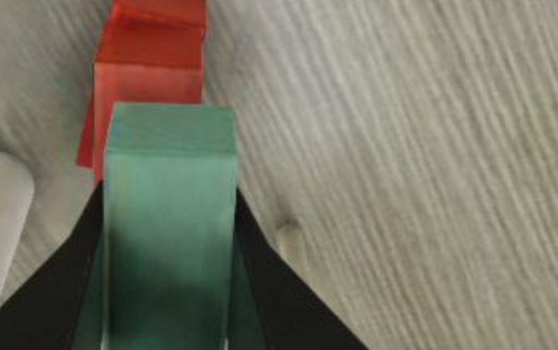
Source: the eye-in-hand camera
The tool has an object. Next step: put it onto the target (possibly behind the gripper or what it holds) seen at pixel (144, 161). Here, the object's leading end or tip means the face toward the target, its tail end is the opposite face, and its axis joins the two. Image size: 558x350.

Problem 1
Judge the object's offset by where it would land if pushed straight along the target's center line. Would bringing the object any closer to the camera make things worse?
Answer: No
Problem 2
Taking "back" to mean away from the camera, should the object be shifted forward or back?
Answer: forward
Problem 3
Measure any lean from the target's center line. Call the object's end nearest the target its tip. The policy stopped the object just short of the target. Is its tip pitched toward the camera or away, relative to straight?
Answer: Its tip is pitched away from the camera.
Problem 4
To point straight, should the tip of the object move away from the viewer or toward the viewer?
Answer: toward
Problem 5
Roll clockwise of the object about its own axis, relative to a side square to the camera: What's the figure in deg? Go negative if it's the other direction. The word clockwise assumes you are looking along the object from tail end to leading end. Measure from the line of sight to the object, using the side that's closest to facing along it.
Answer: 0
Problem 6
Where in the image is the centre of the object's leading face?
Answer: (168, 208)
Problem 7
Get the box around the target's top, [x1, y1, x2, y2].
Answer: [91, 62, 204, 251]
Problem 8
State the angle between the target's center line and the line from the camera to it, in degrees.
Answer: 31°
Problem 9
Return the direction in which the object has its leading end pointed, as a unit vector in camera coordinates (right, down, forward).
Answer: [0.09, -0.34, 0.94]
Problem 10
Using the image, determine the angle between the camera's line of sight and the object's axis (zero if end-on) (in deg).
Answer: 29°
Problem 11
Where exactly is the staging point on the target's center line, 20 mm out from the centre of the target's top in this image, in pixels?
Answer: (140, 201)
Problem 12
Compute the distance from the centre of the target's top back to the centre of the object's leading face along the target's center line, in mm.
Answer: 16.0 mm
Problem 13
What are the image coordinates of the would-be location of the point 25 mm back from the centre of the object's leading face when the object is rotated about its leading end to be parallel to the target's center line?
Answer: (165, 268)
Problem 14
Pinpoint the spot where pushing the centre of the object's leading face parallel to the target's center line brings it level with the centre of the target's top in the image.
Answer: (170, 176)
